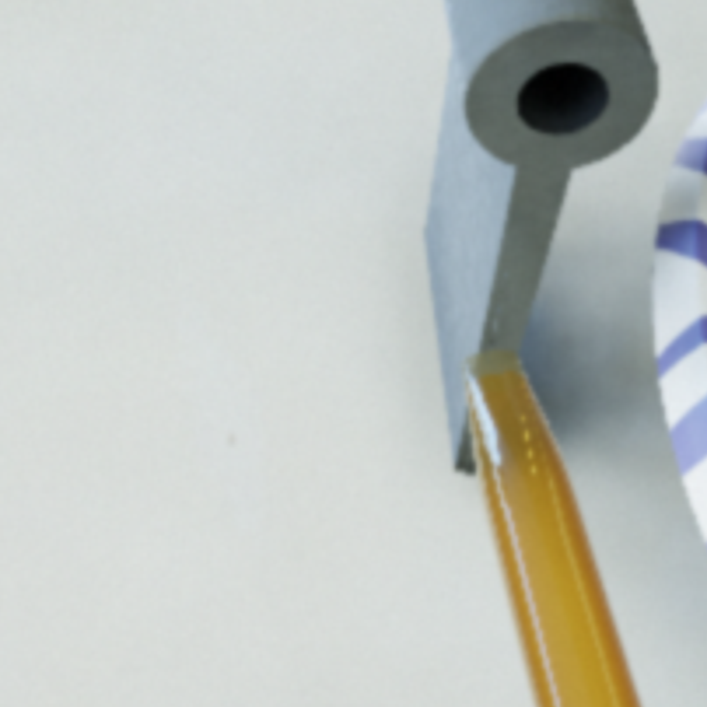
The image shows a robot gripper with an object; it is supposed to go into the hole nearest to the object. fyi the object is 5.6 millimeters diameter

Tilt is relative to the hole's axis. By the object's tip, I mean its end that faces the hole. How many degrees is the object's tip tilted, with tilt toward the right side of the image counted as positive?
-5°
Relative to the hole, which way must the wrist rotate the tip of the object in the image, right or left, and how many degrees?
Right, 5 degrees
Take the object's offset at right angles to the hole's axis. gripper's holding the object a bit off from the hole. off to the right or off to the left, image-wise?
to the left
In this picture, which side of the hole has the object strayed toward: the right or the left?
It has strayed toward the left.
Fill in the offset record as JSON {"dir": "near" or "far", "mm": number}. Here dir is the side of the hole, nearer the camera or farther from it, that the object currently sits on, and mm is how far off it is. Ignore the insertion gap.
{"dir": "near", "mm": 3.0}
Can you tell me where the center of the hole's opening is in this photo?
(563, 99)
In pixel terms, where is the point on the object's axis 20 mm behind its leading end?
(568, 638)
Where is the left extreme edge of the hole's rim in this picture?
(517, 109)
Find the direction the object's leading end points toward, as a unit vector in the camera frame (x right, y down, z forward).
[-0.26, -0.65, 0.72]
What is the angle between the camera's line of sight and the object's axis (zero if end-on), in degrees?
53 deg
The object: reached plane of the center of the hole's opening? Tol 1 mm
No
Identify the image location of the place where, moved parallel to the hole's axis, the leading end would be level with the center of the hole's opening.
(446, 95)
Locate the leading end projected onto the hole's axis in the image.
(631, 356)
